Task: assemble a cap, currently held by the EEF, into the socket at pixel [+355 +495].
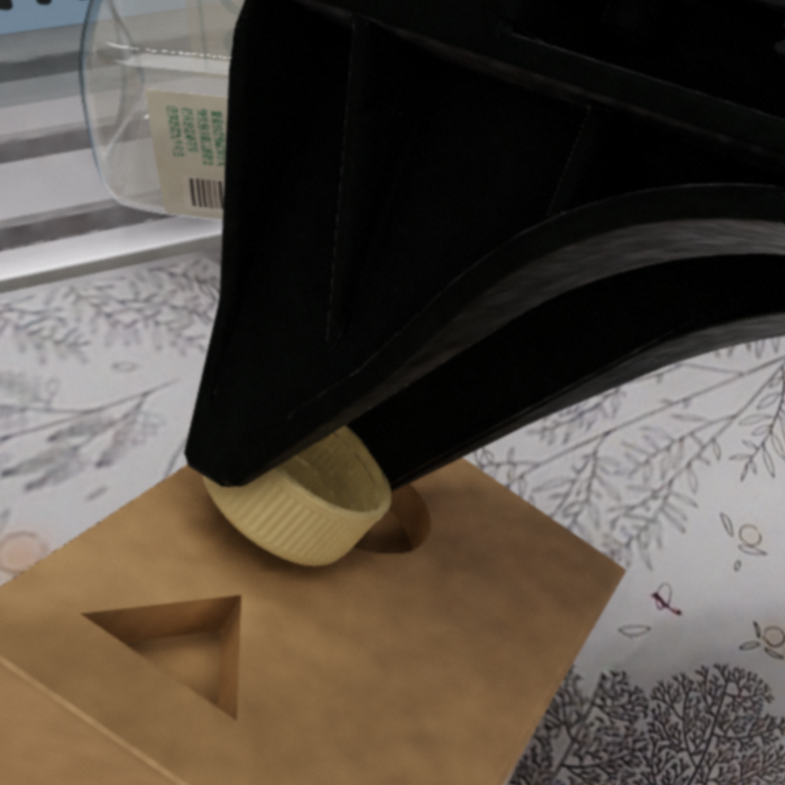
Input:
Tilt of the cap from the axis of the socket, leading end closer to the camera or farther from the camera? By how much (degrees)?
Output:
5 deg closer

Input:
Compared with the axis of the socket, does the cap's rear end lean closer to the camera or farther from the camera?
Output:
farther

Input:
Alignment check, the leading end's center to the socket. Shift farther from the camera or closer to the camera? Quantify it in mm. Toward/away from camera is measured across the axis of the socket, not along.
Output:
22.9 mm farther

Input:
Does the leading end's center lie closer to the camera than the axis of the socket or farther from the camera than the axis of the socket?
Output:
closer

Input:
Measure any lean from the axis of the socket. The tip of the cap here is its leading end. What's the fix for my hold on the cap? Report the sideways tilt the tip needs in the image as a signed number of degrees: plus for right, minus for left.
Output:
11°

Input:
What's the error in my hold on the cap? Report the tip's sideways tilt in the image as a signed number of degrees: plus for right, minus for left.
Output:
-11°

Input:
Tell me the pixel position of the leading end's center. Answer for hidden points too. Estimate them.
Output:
(272, 505)

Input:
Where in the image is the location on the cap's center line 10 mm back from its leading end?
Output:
(307, 465)

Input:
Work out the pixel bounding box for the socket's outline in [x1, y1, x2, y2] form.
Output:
[275, 440, 430, 553]

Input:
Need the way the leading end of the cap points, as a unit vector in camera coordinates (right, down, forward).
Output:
[-0.67, 0.69, 0.26]

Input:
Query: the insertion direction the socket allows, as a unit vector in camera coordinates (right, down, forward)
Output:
[-0.52, 0.76, 0.39]

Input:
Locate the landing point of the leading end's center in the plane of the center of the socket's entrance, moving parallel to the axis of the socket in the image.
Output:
(260, 525)

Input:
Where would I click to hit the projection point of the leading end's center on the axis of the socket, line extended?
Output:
(366, 476)
